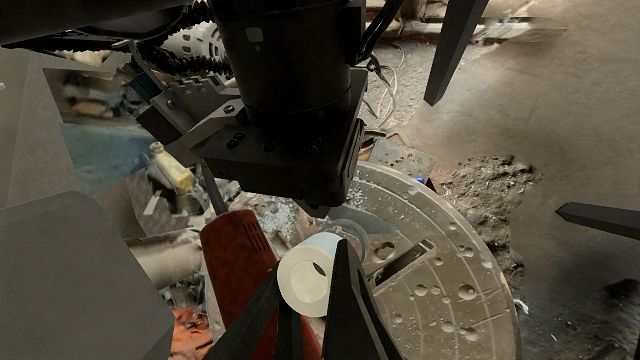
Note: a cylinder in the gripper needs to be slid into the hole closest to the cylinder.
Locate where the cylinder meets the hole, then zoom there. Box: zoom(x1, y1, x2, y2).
zoom(290, 190, 420, 320)
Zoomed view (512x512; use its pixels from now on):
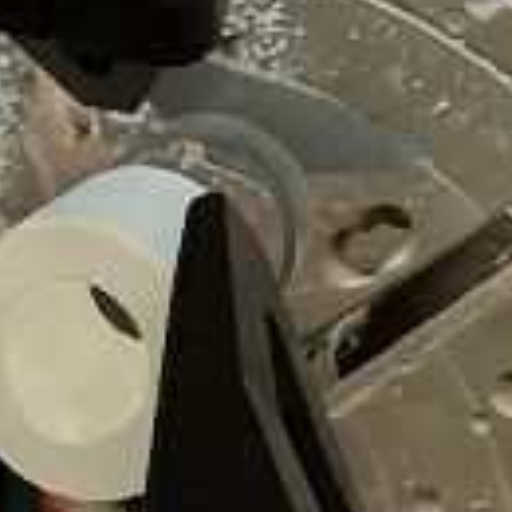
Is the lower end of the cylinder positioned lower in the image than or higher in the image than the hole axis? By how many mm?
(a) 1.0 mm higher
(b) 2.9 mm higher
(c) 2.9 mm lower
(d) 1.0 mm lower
b
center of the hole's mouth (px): x=191, y=234
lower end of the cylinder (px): x=148, y=276
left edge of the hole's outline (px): x=103, y=225
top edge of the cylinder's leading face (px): x=148, y=164
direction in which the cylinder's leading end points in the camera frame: [0.32, 0.00, 0.95]
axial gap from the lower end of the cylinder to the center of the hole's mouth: 33.2 mm
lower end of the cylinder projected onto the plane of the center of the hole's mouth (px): x=201, y=219
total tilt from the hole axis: 0 deg
